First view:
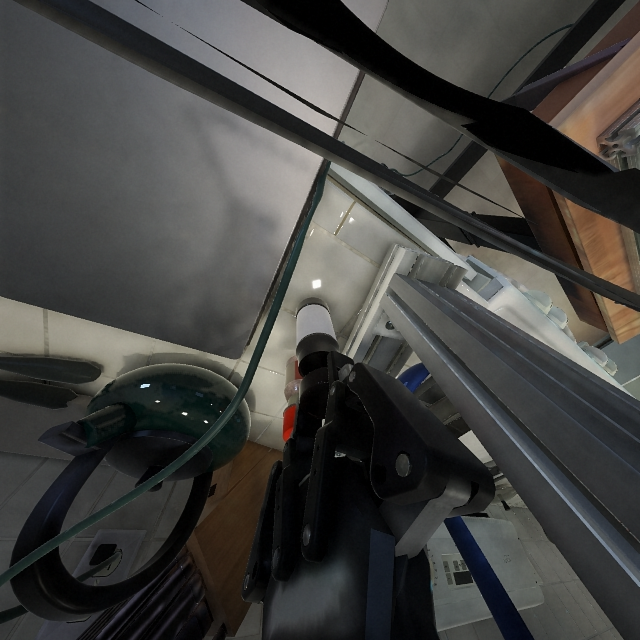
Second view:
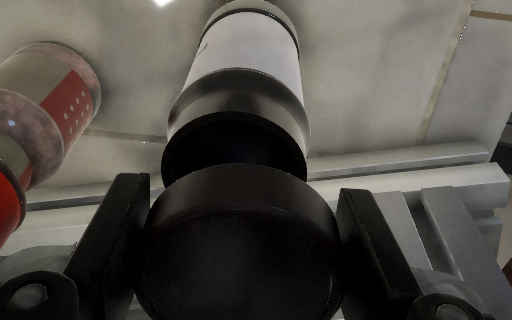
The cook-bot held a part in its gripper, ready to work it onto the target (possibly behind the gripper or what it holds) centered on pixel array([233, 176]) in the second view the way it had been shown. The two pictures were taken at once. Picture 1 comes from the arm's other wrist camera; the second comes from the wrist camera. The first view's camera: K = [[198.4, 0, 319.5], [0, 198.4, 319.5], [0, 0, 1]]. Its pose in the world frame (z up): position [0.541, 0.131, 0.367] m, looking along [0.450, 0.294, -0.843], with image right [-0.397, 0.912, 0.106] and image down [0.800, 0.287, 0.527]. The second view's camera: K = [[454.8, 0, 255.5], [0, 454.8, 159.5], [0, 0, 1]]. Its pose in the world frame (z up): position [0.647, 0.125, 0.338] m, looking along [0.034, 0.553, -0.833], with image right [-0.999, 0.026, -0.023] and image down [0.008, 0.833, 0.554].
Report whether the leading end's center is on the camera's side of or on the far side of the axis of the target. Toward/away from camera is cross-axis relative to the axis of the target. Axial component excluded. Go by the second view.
far side
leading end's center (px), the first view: (327, 386)
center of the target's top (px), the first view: (320, 367)
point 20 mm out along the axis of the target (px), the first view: (322, 385)
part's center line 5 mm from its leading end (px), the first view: (327, 392)
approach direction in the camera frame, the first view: [-0.11, -0.53, 0.84]
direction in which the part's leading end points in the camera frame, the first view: [-0.10, -0.51, 0.85]
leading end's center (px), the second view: (241, 243)
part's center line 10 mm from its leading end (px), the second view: (239, 275)
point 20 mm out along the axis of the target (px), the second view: (228, 225)
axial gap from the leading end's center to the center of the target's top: 23.7 mm
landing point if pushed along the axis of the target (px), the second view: (245, 182)
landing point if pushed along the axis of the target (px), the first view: (323, 365)
